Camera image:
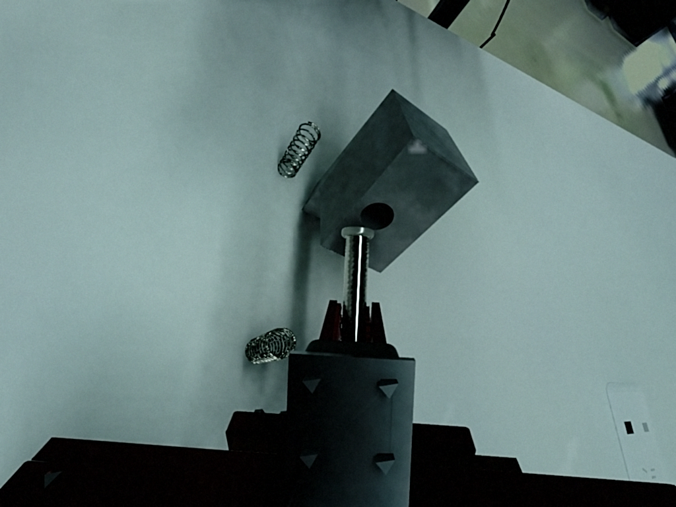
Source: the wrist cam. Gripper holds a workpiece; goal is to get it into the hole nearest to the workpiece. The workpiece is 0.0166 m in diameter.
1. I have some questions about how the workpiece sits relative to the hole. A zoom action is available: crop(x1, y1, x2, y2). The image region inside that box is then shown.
crop(180, 160, 410, 390)
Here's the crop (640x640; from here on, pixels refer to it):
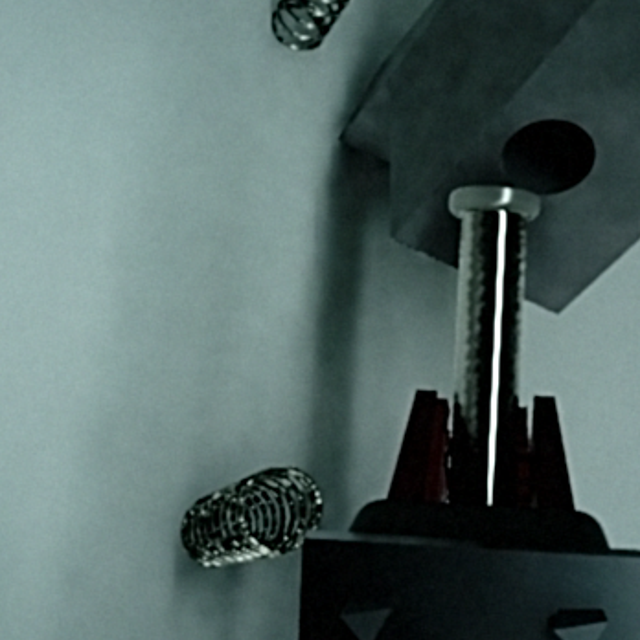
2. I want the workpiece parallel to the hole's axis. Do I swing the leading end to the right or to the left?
Left
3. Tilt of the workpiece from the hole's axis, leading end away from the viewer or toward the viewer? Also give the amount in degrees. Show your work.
If it were straight, the workpiece would be seen about 40° from end-on
It's seen about 77° from end-on
Its tail end leans 77 - 40 = 37° away from the viewer, so its leading end points toward the viewer
Final answer: 37 degrees toward
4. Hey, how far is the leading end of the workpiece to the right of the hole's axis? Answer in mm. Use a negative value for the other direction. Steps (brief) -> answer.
Leading end at (495, 195), hole at (547, 158)
Gap along the axis ≈ 7.4 mm
Pushed straight in, it lands at (491, 170)
Its miss has a component of 56.9 px to the left
Scale that way ≈ 5.3 px/mm
Offset = 56.9 / 5.3 = 10.7 mm
Final answer: -10.7
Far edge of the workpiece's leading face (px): (503, 205)
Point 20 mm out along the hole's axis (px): (561, 229)
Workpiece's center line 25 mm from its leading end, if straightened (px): (506, 291)
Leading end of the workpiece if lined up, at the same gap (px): (552, 183)
